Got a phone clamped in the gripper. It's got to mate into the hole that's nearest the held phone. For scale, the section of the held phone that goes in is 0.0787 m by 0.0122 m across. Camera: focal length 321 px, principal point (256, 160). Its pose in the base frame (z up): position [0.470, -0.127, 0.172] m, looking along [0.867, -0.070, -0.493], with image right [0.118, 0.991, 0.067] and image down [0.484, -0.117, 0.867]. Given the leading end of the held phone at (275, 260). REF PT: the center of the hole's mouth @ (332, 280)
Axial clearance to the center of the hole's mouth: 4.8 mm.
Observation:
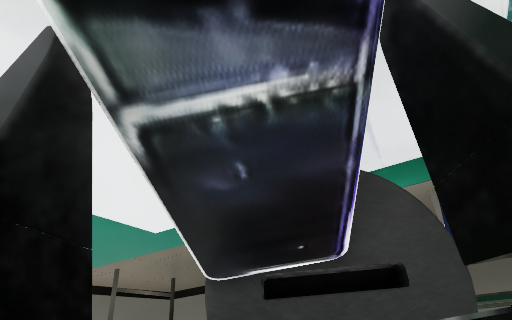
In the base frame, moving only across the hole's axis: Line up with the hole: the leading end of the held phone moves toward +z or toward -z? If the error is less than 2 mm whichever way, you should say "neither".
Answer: +z

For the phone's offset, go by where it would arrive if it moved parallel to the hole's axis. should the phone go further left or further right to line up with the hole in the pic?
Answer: further right

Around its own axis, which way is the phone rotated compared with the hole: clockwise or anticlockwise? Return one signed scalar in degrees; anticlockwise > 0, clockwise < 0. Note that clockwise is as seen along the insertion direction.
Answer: +5

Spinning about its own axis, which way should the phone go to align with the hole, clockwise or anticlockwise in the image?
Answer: It should go clockwise.

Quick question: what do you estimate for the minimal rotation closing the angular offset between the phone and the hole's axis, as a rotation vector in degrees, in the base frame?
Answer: [0, 14, 0]

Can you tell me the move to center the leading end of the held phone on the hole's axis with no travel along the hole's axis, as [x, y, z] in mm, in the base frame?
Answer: [0.0, 30.0, 12.4]

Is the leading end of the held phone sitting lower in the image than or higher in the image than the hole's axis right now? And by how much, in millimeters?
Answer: 10.3 mm higher

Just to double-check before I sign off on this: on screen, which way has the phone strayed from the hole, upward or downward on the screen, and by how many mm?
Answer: Upward, 10.3 mm
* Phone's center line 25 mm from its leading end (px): (271, 238)
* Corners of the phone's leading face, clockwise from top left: (215, 262), (332, 240), (338, 259), (216, 282)
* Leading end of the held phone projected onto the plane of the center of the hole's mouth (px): (276, 262)

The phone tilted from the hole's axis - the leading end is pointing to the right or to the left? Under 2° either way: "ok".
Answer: ok
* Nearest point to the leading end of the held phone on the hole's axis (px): (333, 279)

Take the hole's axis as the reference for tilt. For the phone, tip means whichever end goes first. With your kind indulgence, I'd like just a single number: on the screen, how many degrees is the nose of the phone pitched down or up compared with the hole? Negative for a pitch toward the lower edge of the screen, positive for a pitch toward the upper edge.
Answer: -14°

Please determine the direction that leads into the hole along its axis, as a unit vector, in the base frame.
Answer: [1.00, 0.00, 0.00]
